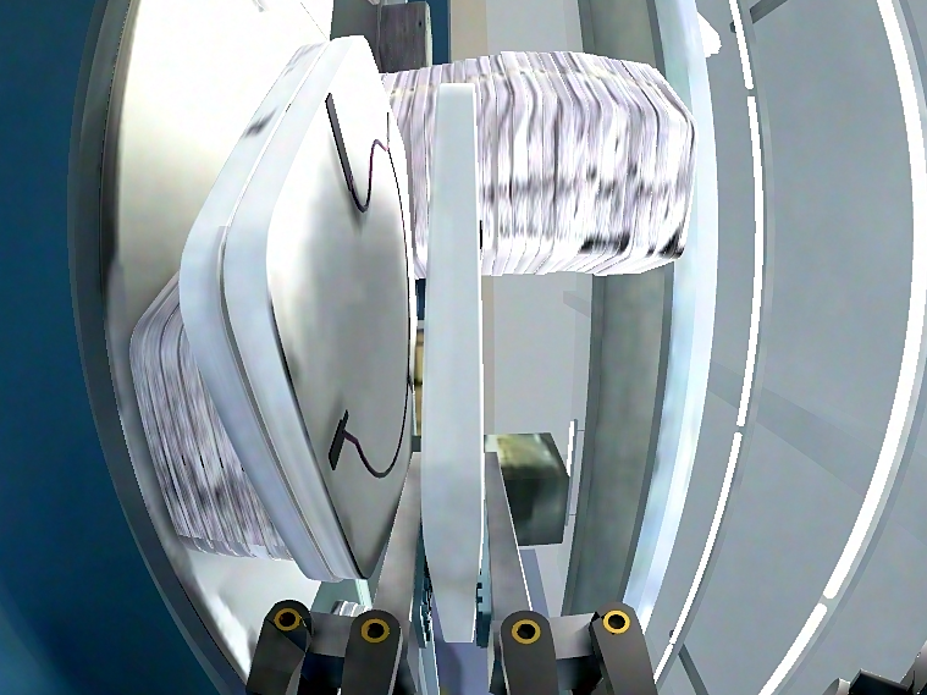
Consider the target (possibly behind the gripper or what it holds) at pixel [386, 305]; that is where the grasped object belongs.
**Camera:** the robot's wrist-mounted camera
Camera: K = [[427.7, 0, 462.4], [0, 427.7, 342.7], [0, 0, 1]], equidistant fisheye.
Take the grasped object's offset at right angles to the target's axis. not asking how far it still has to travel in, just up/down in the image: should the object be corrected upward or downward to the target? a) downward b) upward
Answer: b

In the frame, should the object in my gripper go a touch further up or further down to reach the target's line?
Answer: up
